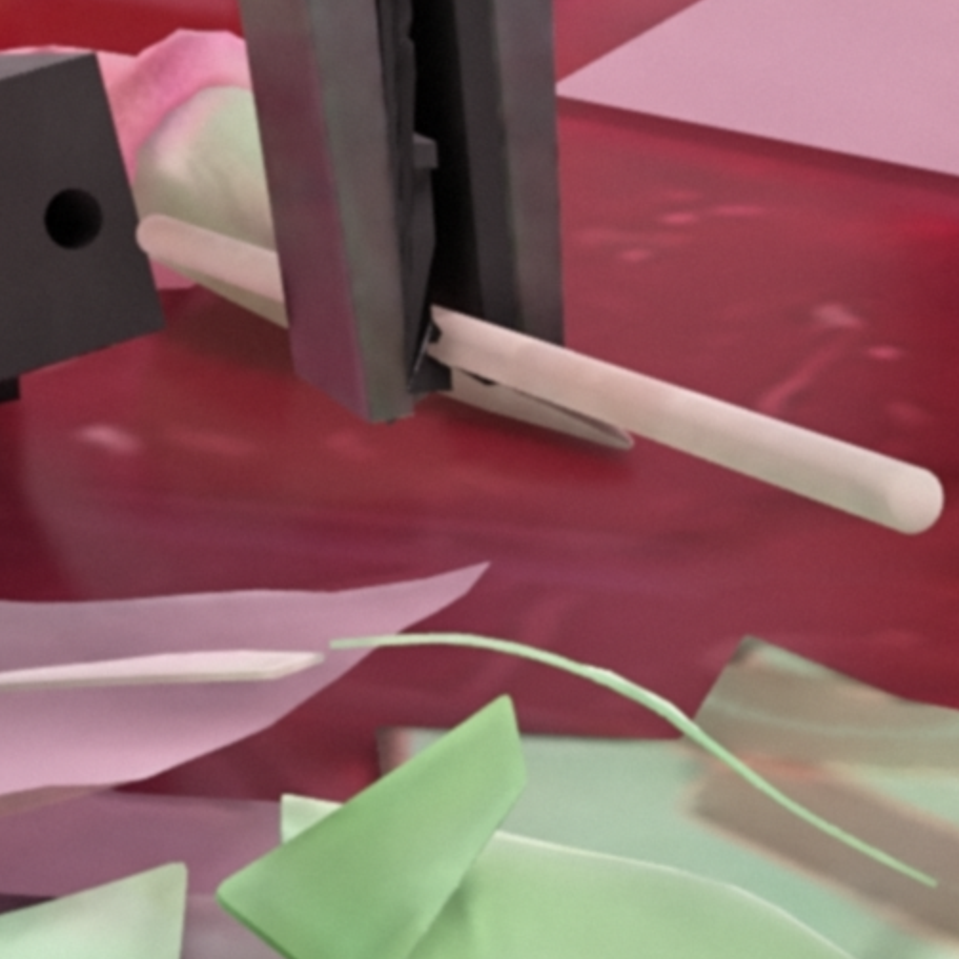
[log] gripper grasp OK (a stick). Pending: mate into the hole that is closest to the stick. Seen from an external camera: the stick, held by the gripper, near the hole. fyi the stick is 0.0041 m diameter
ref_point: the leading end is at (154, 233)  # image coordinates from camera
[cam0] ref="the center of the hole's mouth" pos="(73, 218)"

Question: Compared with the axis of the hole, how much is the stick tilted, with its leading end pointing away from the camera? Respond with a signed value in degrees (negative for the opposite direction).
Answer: 5
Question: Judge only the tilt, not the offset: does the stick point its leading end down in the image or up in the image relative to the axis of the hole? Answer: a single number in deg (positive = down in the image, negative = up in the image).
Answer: -4
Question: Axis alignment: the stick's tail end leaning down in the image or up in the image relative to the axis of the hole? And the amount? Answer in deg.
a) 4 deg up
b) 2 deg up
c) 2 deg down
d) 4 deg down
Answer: d
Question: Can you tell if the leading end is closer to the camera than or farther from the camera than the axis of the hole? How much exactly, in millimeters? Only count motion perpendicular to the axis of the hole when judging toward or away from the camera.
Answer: Farther, 1.8 mm
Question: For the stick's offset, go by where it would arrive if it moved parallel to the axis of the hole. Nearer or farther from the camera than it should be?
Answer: farther
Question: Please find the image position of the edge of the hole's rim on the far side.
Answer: (102, 221)
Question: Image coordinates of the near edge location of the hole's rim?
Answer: (44, 216)
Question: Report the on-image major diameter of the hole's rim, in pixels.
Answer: 61 px
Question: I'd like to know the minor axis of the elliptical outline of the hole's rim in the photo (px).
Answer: 57 px
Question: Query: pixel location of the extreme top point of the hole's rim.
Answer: (76, 188)
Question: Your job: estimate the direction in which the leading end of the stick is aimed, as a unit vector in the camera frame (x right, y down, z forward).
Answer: [-0.35, -0.05, 0.94]
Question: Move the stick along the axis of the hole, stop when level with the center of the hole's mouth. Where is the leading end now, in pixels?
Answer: (88, 227)
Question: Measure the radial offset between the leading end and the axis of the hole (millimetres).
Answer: 2.0 mm
